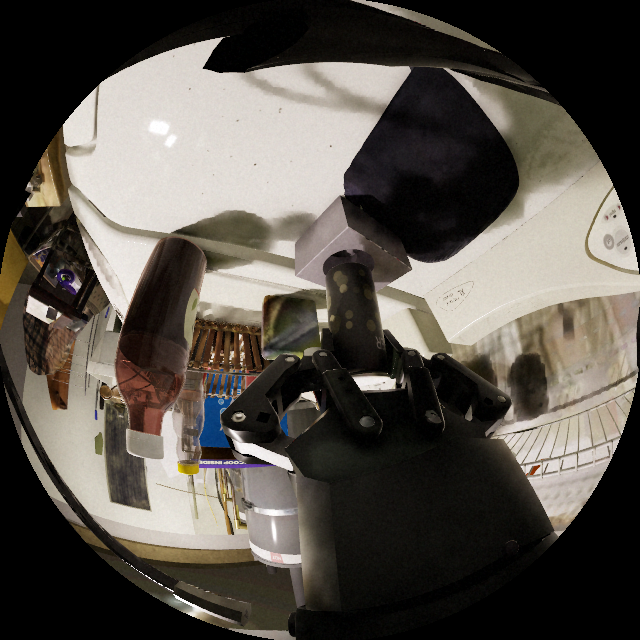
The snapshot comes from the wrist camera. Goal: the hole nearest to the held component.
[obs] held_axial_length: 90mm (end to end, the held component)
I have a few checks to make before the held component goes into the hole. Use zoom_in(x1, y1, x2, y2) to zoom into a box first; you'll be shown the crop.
zoom_in(220, 200, 430, 410)
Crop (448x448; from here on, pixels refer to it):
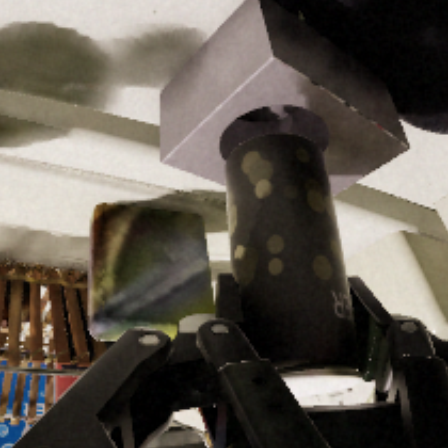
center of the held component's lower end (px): (274, 161)
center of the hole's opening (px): (275, 143)
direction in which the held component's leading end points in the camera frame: [-0.07, -0.91, 0.41]
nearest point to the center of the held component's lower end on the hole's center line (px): (277, 157)
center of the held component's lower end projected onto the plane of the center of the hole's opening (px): (271, 148)
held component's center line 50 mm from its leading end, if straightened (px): (293, 276)
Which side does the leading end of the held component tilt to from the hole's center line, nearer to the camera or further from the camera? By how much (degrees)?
nearer, 1 degree
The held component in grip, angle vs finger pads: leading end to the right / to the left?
left
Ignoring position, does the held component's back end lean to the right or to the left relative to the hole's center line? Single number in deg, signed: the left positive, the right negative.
+1
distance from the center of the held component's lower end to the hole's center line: 3.1 mm
